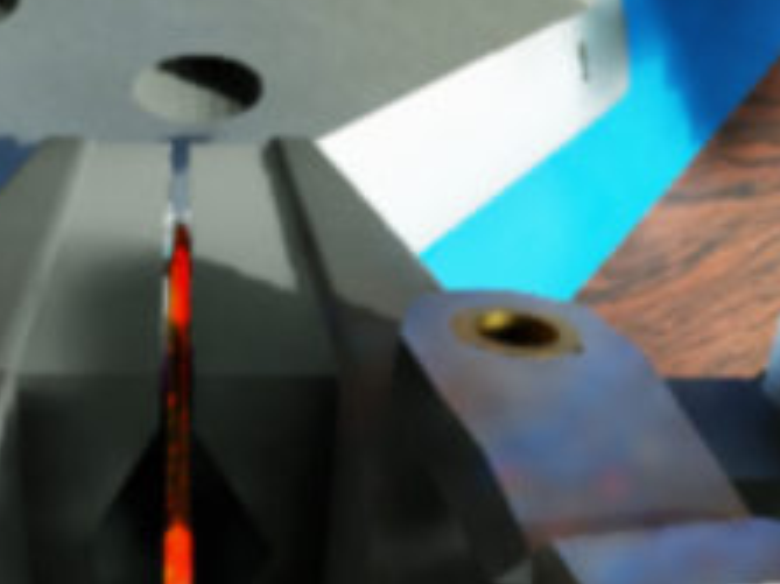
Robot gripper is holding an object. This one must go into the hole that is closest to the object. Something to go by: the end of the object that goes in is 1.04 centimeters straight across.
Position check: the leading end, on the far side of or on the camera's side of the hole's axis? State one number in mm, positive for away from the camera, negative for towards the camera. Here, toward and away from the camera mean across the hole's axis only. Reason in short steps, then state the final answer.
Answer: Leading end at (181, 223), hole at (198, 90)
Gap along the axis ≈ 14.6 mm
Pushed straight in, it lands at (180, 93)
Its miss has a component of 2.8 px away from the camera
Scale that way ≈ 5.1 px/mm
Offset = 2.8 / 5.1 = 0.5 mm
So: +0.5

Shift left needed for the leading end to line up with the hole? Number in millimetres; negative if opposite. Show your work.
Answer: Leading end at (181, 223), hole at (198, 90)
Gap along the axis ≈ 14.6 mm
Pushed straight in, it lands at (180, 93)
Its miss has a component of 17.4 px left
Scale that way ≈ 9.96 px/mm
Offset = 17.4 / 9.96 = 1.7 mm
So: -1.7

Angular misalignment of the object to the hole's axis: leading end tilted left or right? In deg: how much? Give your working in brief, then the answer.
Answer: Leading end at (181, 223)
30 mm back along its center line: (180, 534)
If it were straight, that would be at (184, 536)
The difference has a component of 5.4 px left
At about 10.8 px/mm, that's 5.4 / 10.8 = 0.5 mm
Its back end leans asin(0.5 / 30) = 1° that way, so its leading end points right
So: Right, 1°

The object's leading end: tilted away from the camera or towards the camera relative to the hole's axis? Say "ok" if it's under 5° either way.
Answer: Towards
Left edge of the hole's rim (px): (132, 91)
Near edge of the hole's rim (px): (198, 54)
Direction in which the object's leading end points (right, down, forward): [0.00, -1.00, -0.08]
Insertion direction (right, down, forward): [-0.02, -0.97, 0.25]
